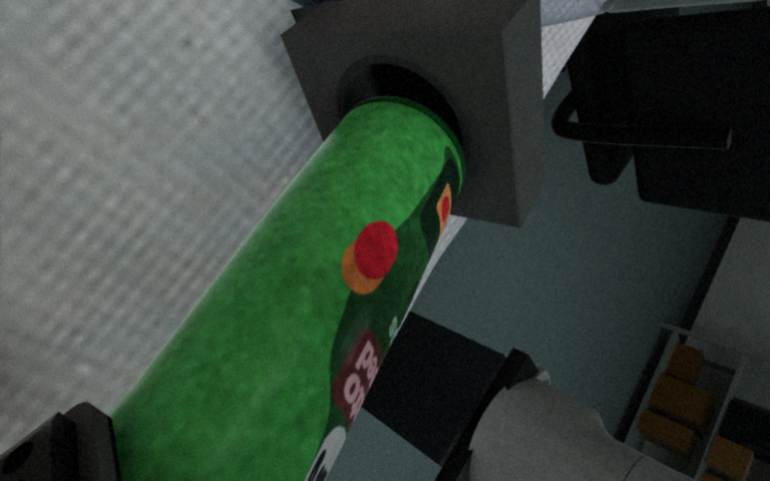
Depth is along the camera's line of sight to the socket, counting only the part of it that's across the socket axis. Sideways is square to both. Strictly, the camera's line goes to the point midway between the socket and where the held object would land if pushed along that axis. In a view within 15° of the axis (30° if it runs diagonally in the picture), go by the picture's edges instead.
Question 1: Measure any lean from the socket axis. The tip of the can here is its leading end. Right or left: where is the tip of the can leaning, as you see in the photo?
left
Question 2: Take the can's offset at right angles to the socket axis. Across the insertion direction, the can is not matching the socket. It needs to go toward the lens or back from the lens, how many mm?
Toward the lens, 3 mm.
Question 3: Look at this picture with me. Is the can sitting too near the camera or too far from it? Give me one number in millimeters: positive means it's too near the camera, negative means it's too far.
-3 mm
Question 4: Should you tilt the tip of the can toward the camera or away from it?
toward
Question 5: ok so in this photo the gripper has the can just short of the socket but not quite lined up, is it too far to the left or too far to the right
too far to the right
